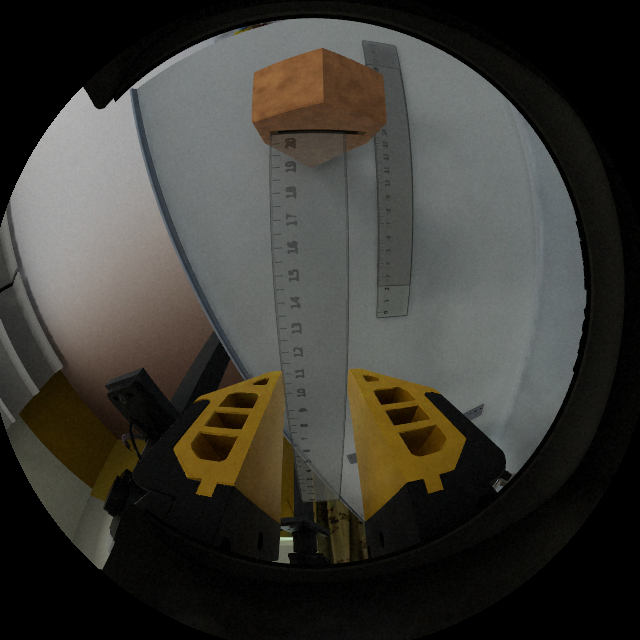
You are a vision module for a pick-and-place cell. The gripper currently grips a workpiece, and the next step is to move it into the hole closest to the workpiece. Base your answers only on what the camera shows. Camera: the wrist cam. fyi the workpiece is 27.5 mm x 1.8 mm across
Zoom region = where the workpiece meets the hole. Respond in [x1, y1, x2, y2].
[170, 60, 480, 370]
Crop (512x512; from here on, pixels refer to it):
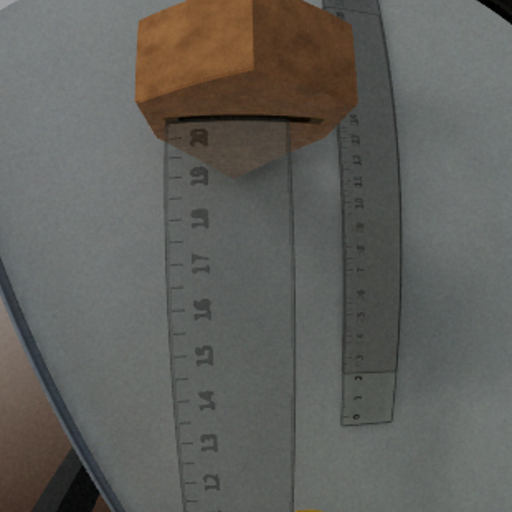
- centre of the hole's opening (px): [244, 117]
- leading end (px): [227, 119]
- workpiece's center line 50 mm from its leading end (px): [232, 331]
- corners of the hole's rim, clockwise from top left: [177, 117], [311, 118], [308, 123], [178, 122]
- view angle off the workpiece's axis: 61.3 degrees
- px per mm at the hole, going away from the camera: 1.5
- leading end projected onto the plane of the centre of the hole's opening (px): [227, 118]
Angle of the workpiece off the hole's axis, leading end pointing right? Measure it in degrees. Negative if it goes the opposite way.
-0.4
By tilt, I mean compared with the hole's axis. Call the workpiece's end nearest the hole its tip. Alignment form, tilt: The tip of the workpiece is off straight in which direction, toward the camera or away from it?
The tip is off straight by 7.8° away from the camera.
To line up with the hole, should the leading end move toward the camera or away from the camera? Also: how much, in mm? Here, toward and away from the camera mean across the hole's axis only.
toward, 0.4 mm
